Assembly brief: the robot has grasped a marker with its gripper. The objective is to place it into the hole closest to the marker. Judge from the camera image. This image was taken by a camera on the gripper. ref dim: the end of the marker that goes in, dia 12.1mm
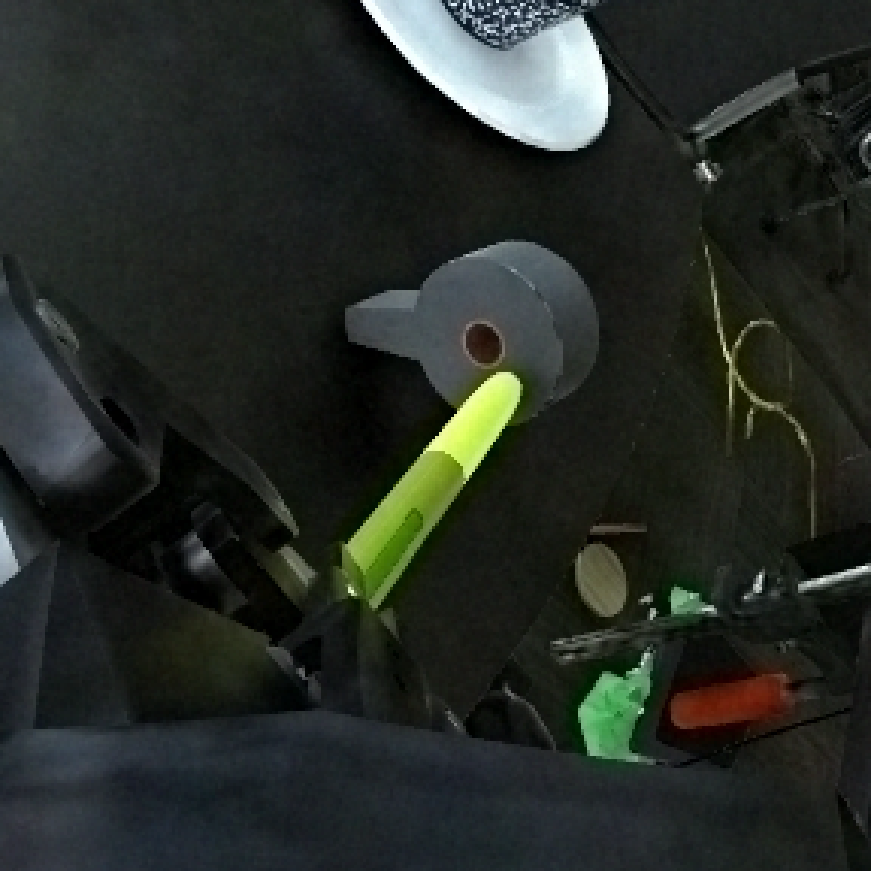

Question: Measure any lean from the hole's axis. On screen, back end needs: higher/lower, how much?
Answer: Higher, 10.1°

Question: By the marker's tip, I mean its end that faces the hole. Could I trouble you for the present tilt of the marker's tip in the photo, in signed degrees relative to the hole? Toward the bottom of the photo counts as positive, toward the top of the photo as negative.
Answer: -10.1°

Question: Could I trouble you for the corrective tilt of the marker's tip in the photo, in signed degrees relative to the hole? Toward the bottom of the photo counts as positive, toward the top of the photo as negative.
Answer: +10.1°

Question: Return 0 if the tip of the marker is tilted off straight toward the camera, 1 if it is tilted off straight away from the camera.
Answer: 1

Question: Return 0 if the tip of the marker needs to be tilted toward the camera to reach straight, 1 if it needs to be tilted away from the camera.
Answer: 0

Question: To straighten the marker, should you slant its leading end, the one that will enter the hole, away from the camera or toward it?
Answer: toward

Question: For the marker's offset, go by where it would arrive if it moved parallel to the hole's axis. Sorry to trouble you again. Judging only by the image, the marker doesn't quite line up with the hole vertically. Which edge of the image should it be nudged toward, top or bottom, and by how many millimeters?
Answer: Top, 14.1 mm

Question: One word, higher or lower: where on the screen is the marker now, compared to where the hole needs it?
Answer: lower

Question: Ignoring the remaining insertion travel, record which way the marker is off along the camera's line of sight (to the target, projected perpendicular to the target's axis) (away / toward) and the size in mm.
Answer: Toward, 10.9 mm

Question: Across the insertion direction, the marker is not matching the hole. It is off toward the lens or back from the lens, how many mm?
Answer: Toward the lens, 10.9 mm.
